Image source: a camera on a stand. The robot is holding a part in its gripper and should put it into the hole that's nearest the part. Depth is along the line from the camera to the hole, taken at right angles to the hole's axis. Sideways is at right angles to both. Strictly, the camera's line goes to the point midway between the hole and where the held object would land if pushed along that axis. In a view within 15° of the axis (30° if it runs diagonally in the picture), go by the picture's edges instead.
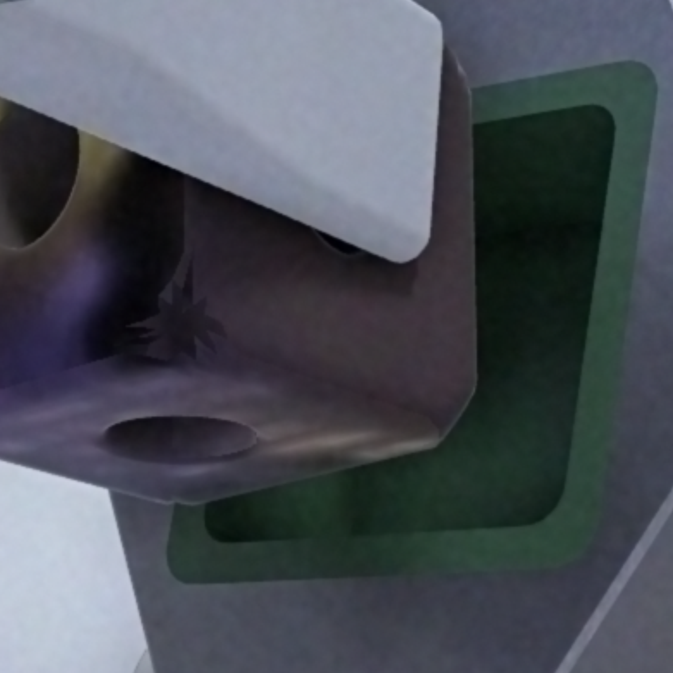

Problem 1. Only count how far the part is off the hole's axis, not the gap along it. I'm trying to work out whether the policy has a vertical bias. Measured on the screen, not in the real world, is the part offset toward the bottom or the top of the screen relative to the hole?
Bottom

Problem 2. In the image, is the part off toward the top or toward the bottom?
Bottom

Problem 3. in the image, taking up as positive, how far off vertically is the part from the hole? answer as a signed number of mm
-0.6 mm

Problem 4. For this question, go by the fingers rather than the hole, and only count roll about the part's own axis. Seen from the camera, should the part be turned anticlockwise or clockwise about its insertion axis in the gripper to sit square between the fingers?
Clockwise

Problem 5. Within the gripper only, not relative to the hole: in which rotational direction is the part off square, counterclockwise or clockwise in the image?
Counterclockwise

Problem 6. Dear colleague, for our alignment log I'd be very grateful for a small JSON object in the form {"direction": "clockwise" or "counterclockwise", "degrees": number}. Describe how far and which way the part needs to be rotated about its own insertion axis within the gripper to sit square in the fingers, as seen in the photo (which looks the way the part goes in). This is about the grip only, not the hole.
{"direction": "clockwise", "degrees": 6}

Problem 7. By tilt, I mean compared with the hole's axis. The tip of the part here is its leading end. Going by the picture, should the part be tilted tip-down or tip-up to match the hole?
tip-down

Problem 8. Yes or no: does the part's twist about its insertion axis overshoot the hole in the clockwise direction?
No

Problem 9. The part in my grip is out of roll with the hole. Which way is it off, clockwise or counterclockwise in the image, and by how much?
Counterclockwise, by 6°.

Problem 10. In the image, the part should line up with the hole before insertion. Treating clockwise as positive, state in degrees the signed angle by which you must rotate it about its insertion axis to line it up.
+6°
